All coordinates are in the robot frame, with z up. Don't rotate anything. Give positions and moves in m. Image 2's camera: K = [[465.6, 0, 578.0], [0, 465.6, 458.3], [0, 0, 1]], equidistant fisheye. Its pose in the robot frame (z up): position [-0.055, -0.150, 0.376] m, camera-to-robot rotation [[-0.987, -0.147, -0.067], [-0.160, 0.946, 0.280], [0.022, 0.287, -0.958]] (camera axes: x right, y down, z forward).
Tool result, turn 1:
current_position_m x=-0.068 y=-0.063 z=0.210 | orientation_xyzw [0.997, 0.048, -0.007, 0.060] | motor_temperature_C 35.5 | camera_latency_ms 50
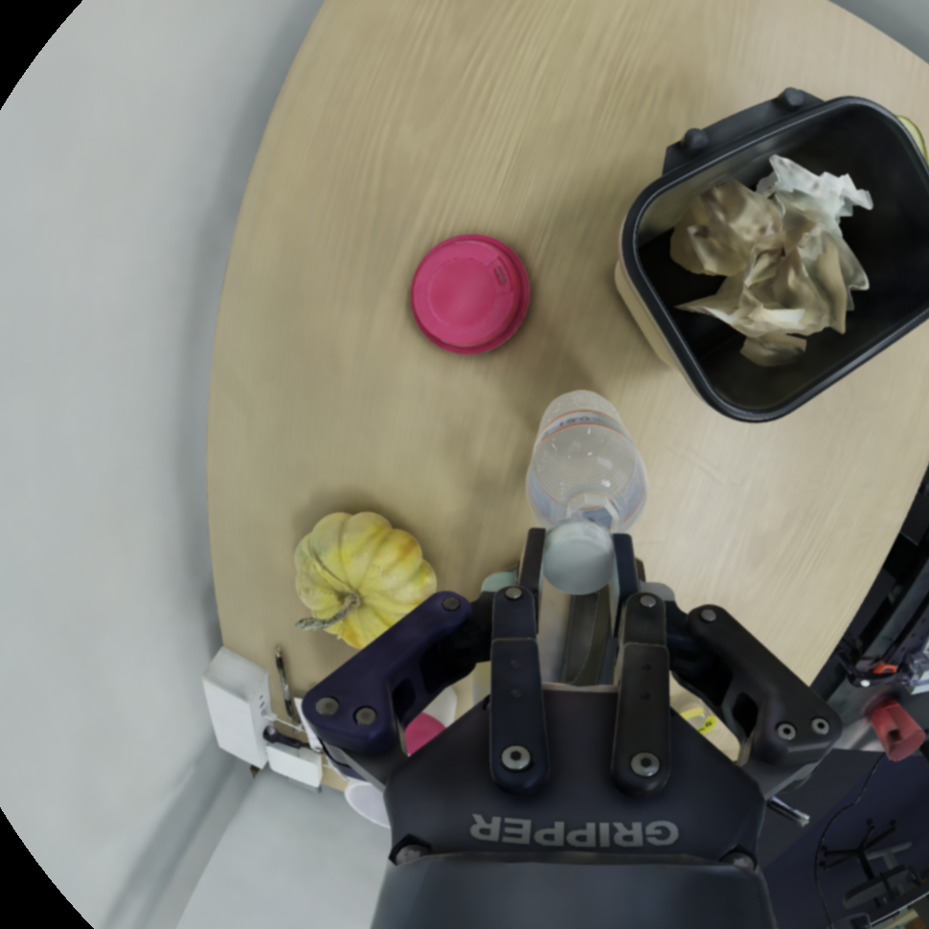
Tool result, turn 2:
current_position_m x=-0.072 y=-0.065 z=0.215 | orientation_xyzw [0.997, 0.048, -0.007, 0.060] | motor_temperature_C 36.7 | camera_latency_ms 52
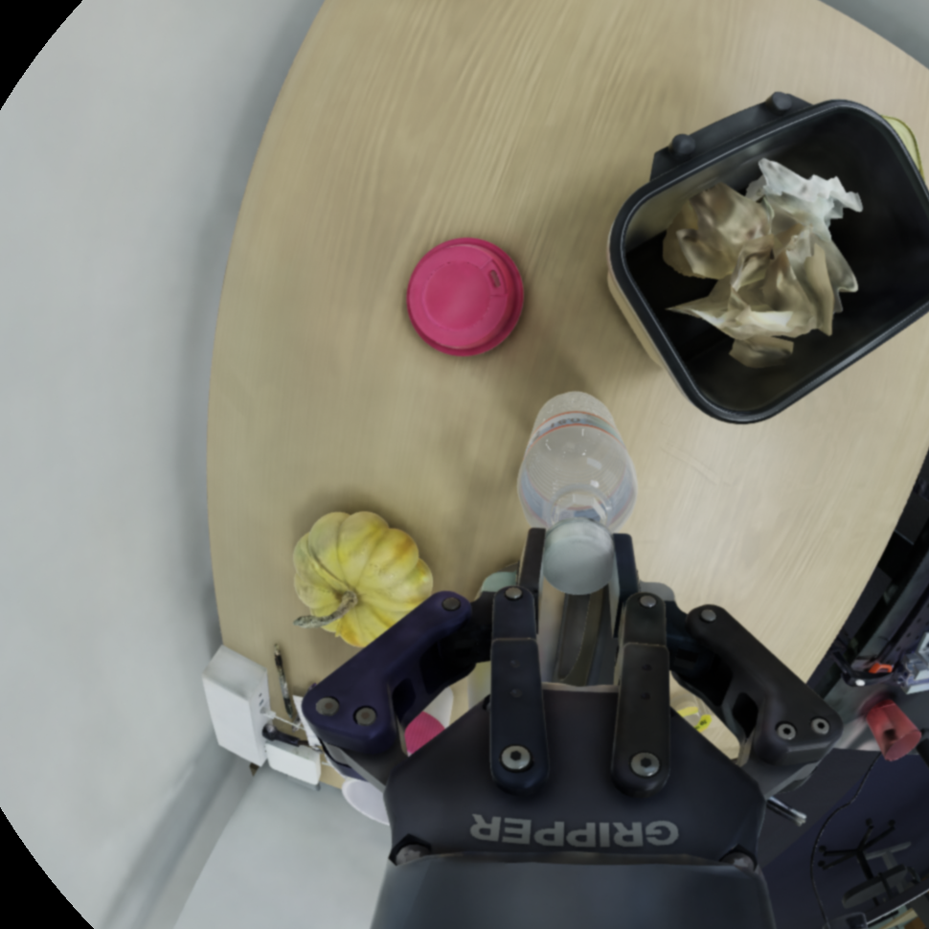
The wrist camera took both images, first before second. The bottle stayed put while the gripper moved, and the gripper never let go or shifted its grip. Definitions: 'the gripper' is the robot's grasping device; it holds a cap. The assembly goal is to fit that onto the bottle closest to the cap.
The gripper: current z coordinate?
0.215

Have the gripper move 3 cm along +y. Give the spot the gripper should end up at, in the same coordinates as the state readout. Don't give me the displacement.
x=-0.072 y=-0.035 z=0.215

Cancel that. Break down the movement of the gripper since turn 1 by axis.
x=-0.004 y=-0.002 z=0.005
